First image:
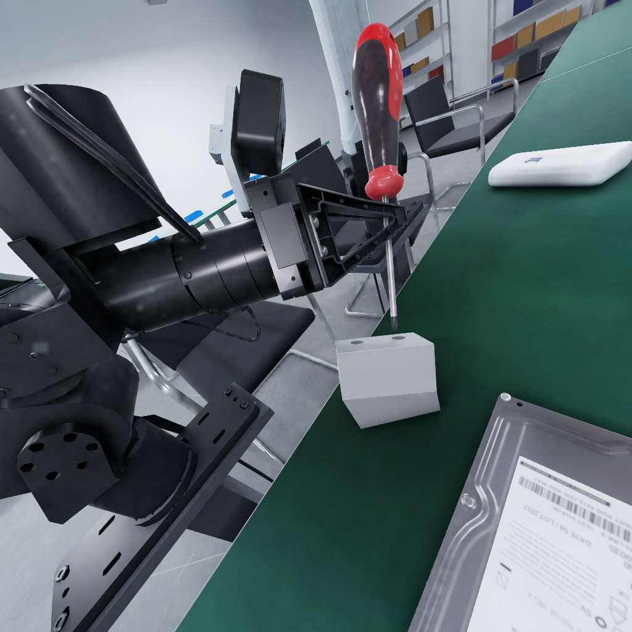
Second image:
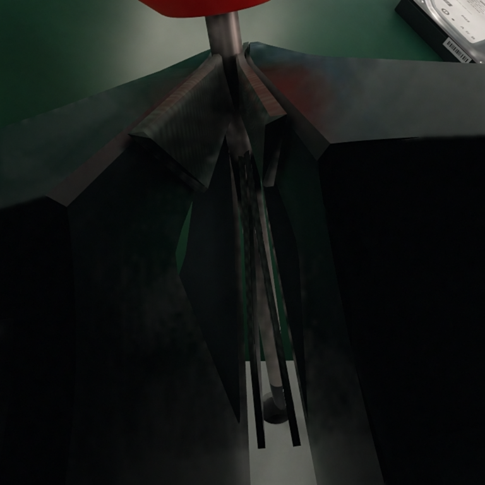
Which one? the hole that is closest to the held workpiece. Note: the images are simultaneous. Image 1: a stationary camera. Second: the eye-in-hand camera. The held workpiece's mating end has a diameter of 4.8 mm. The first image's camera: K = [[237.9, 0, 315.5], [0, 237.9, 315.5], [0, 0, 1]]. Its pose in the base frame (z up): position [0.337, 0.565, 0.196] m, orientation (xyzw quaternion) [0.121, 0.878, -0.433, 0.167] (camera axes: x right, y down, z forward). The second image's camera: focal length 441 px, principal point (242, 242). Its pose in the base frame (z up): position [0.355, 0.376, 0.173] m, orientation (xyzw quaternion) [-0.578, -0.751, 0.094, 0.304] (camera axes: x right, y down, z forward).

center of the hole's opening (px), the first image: (398, 337)
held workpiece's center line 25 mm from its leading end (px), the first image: (393, 301)

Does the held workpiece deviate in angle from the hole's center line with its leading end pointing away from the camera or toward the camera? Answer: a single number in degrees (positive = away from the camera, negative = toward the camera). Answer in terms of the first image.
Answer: -1
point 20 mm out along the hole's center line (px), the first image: (396, 313)
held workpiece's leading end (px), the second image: (282, 408)
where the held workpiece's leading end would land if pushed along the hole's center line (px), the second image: (283, 416)
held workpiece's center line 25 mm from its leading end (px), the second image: (273, 351)
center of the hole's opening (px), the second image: (276, 406)

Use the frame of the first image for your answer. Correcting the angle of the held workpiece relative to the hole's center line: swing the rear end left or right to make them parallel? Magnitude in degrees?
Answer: 1° left

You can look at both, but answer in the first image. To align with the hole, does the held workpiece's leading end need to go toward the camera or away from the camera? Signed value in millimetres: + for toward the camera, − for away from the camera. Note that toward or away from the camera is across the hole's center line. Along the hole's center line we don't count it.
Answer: -3.0
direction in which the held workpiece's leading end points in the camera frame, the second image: [0.14, 0.79, 0.60]
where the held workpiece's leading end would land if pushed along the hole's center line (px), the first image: (395, 338)
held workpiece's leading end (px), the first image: (395, 333)

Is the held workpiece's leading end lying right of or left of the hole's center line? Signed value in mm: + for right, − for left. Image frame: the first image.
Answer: -2.4
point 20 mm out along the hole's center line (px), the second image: (269, 365)
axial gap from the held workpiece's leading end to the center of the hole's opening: 4.4 mm

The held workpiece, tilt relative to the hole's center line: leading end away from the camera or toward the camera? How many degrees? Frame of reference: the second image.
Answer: 1° toward
